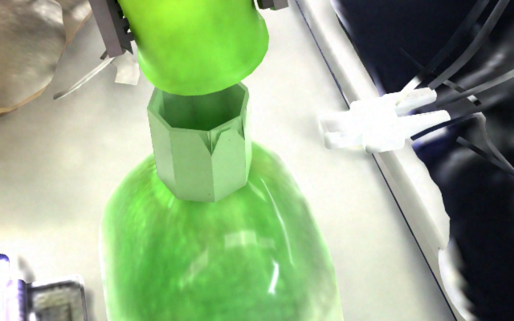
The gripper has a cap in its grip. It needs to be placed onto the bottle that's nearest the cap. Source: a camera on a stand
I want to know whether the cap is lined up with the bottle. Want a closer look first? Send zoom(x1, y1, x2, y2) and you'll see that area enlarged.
zoom(110, 0, 350, 240)
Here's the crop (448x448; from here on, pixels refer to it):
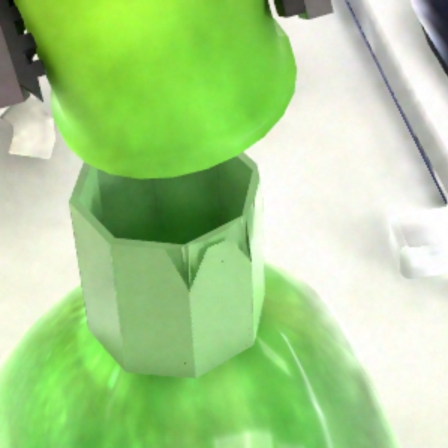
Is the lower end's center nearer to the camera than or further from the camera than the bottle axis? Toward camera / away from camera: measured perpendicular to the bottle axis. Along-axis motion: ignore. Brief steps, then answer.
Lower end at (175,91), bottle at (166,184)
Gap along the axis ≈ 17.3 mm
Pushed straight on, it lands at (183,178)
Its miss has a component of 4.7 px further from the camera
Scale that way ≈ 4.17 px/mm
Offset = 4.7 / 4.17 = 1.1 mm
Final answer: further
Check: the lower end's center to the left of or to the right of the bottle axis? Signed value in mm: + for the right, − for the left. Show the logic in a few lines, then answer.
Lower end at (175,91), bottle at (166,184)
Gap along the axis ≈ 17.3 mm
Pushed straight on, it lands at (183,178)
Its miss has a component of 17.2 px to the right
Scale that way ≈ 6.34 px/mm
Offset = 17.2 / 6.34 = 2.7 mm
Final answer: 2.7
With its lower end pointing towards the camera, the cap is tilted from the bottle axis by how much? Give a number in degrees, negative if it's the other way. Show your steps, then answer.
Lower end at (175,91)
10 mm back along its center line: (161,40)
If it were straight, that would be at (171,35)
The difference has a component of 2.9 px nearer to the camera
At about 4.08 px/mm, that's 2.9 / 4.08 = 0.7 mm
Its top leans asin(0.7 / 10) = 4° that way, so its lower end points further from the camera
Final answer: -4
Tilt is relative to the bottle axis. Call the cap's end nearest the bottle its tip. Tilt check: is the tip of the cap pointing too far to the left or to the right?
right
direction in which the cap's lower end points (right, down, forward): [0.15, 0.62, 0.77]
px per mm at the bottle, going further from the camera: 4.2
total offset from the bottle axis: 2.9 mm
